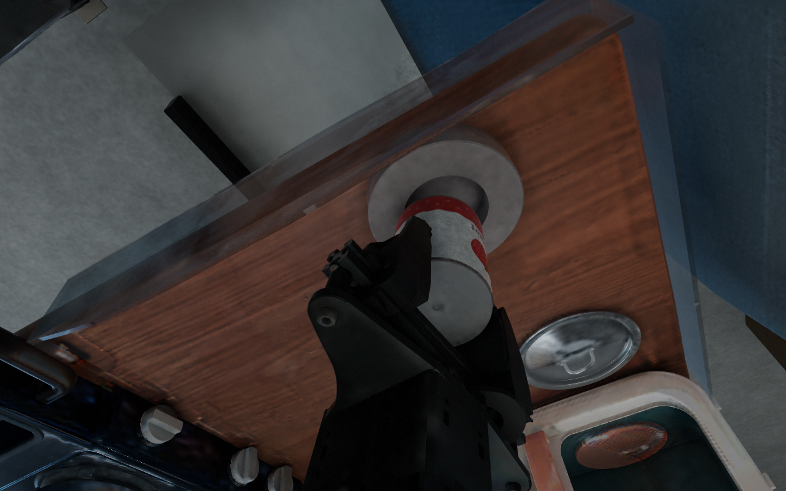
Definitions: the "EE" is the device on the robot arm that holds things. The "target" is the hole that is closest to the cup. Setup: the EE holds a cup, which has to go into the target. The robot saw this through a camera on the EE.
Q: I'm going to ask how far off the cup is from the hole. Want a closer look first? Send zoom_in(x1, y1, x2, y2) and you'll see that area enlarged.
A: zoom_in(270, 90, 510, 330)
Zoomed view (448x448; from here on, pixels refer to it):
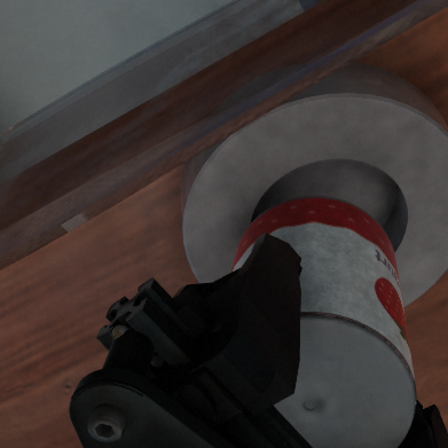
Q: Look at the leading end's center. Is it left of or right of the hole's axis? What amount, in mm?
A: Left, 6.7 mm
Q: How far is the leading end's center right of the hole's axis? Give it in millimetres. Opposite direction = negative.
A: -6.7
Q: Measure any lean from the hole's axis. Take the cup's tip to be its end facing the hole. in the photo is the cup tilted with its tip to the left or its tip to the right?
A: right
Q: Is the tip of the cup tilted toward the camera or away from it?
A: away
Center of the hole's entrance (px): (328, 227)
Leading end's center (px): (314, 267)
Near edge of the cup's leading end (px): (296, 196)
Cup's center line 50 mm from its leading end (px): (311, 376)
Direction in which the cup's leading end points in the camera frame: [0.10, -0.51, 0.86]
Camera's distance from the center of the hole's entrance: 24.6 cm
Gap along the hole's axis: 15.0 mm
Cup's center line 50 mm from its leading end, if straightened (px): (348, 403)
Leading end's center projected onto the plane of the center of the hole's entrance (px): (306, 235)
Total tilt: 14°
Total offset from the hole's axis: 6.7 mm
